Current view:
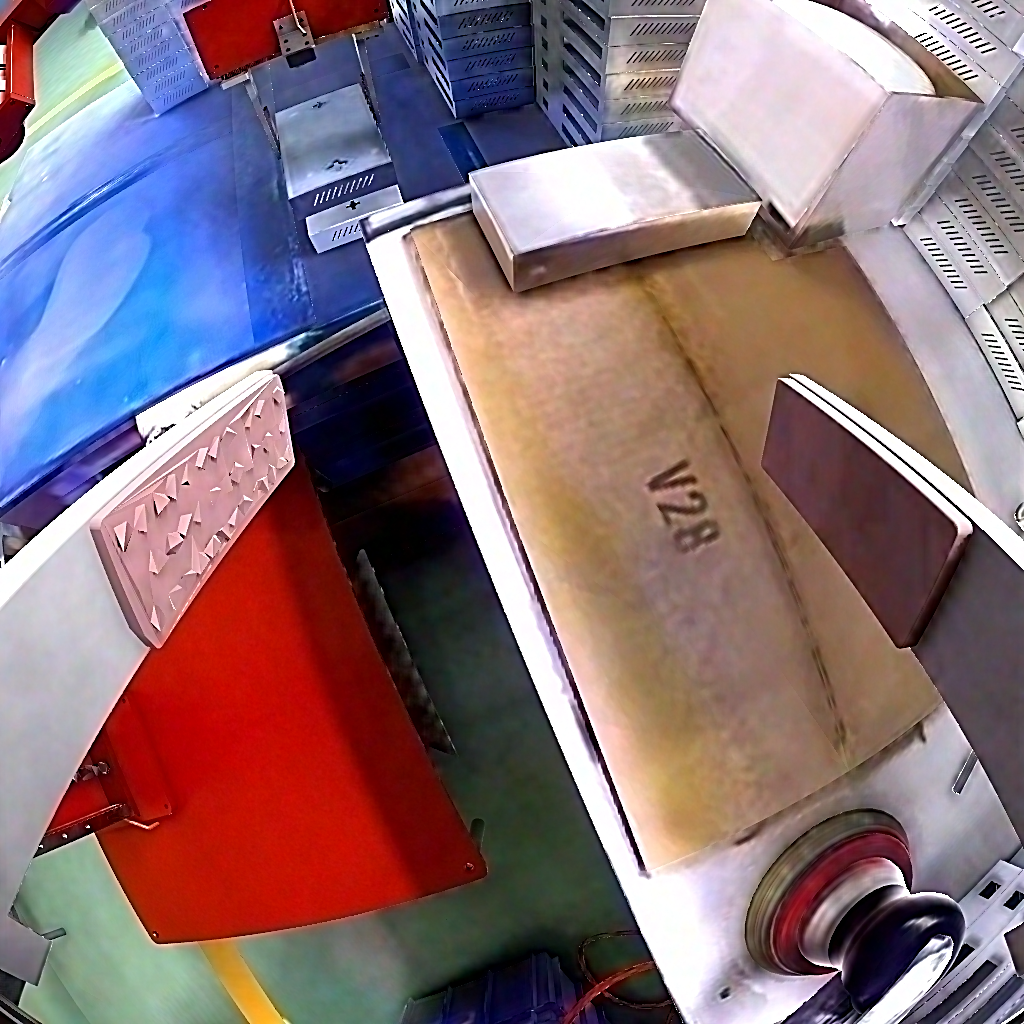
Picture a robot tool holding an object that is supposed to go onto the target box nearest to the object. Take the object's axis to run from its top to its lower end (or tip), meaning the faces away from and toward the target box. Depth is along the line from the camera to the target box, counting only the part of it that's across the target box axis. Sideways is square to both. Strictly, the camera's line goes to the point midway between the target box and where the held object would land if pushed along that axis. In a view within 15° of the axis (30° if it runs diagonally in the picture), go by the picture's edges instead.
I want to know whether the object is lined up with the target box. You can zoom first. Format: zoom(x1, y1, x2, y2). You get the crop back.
zoom(250, 40, 520, 310)
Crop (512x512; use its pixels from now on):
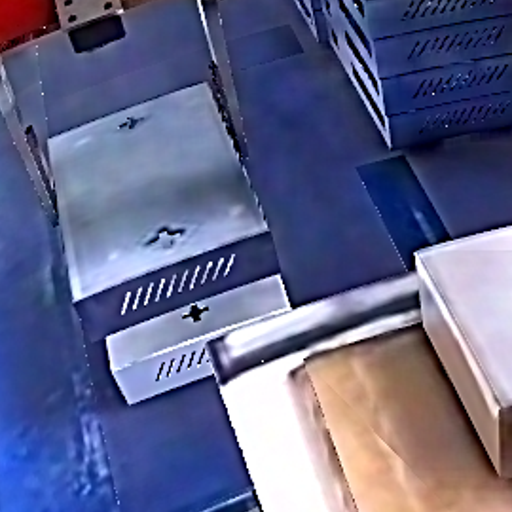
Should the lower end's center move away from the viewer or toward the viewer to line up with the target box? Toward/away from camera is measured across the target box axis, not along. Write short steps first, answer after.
Lower end at (159,216), target box at (175,242)
Gap along the axis ≈ 26.4 mm
Pushed straight on, it lands at (172,251)
Its miss has a component of 7.2 px toward the viewer
Scale that way ≈ 1.08 px/mm
Offset = 7.2 / 1.08 = 6.7 mm
Answer: Away
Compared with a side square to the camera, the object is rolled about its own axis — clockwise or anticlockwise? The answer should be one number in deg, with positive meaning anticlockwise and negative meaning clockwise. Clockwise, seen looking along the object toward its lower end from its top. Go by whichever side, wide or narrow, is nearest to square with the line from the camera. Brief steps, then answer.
Across its lower end, its midline runs from (74,249) to (245,186)
Square to the camera, that would run from (74,250) to (245,185)
So it's rolled about 2° clockwise
Answer: -2
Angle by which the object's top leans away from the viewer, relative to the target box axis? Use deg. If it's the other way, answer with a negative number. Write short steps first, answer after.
If it were straight, the object would be seen about 54° from end-on
It's seen about 56° from end-on
Its top leans 56 - 54 = 2° away from the viewer, so its lower end points toward the viewer
Answer: 2
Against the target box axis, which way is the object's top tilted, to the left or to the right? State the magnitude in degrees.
1 degree right
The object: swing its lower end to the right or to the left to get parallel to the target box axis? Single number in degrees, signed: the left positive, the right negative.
-1
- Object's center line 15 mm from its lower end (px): (151,194)
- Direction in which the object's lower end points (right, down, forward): [0.02, 0.23, 0.97]
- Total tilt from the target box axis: 3 degrees
